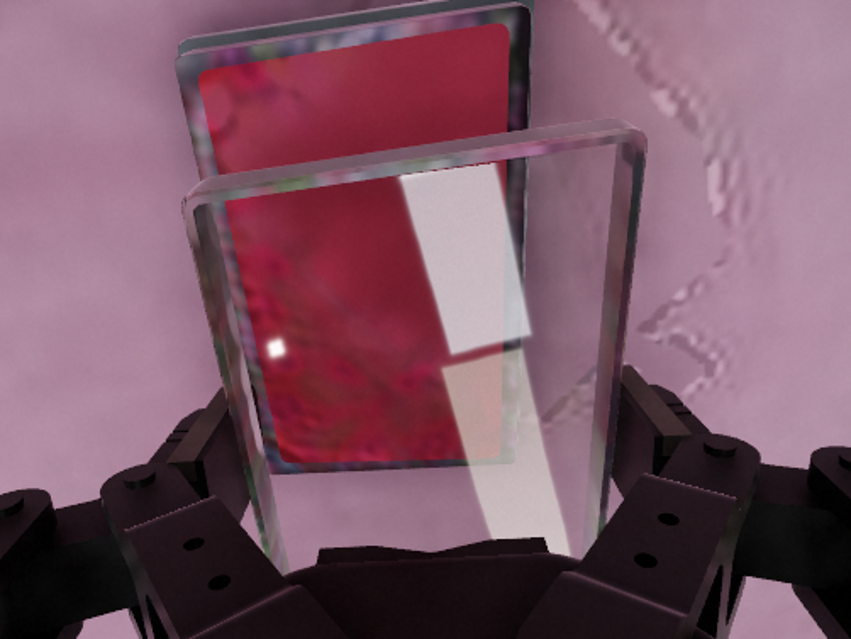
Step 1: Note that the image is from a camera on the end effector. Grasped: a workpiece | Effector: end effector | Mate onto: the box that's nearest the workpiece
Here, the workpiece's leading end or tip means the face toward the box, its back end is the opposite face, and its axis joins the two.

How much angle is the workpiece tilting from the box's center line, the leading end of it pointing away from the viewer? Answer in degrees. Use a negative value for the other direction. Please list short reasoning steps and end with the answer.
If it were straight, the workpiece would be seen about 40° from end-on
It's seen about 37° from end-on
Its back end leans 40 - 37 = 3° toward the viewer, so its leading end points away from the viewer
Answer: 3
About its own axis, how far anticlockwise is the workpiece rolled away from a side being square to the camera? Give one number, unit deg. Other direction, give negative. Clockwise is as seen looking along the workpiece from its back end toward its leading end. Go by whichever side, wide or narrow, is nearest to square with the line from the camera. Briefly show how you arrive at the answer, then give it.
Across its leading end, its midline runs from [248, 433] to [603, 411]
Square to the camera, that would run from [247, 429] to [602, 414]
So it's rolled about 1° anticlockwise
Answer: 1
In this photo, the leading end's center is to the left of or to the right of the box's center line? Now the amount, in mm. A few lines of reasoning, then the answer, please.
Leading end at [425, 422], box at [372, 290]
Gap along the axis ≈ 29.5 mm
Pushed straight on, it lands at [423, 350]
Its miss has a component of 52.6 px to the right
Scale that way ≈ 3.87 px/mm
Offset = 52.6 / 3.87 = 13.6 mm
Answer: 13.6 mm right
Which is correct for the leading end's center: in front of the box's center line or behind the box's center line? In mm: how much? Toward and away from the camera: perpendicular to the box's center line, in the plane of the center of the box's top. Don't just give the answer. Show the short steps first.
Leading end at [425, 422], box at [372, 290]
Gap along the axis ≈ 29.5 mm
Pushed straight on, it lands at [423, 350]
Its miss has a component of 58.2 px away from the viewer
Scale that way ≈ 3.33 px/mm
Offset = 58.2 / 3.33 = 17.5 mm
Answer: 17.5 mm behind
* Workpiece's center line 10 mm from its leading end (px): [426, 451]
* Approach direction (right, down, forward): [-0.01, -0.51, 0.86]
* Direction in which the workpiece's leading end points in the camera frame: [-0.02, -0.47, 0.88]
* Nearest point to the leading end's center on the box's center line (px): [365, 355]
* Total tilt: 3 deg
